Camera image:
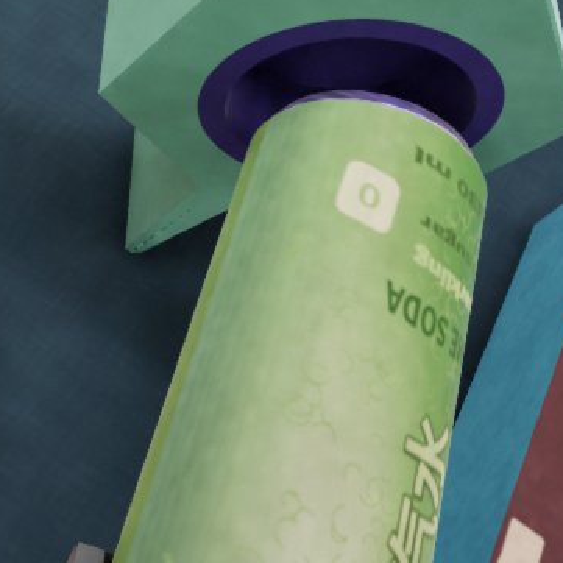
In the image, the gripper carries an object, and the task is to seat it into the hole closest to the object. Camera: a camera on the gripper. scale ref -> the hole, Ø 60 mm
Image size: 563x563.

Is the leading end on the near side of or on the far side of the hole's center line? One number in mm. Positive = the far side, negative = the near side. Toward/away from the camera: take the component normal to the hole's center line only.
3.4
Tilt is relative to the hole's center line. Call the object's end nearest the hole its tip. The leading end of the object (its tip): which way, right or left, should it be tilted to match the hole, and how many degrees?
Left, 14°
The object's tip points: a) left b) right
b
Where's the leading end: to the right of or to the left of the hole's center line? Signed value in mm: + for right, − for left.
4.4
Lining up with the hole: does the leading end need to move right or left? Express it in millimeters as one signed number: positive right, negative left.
-4.4
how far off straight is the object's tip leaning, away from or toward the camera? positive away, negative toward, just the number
+6°
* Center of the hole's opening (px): [351, 112]
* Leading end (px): [371, 155]
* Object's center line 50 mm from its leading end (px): [325, 349]
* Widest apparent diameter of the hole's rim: 252 px
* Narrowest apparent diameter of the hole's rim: 133 px
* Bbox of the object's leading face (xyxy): [270, 87, 477, 212]
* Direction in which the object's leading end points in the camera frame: [0.22, -0.81, 0.54]
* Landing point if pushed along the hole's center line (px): [369, 119]
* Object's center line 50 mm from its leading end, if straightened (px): [384, 361]
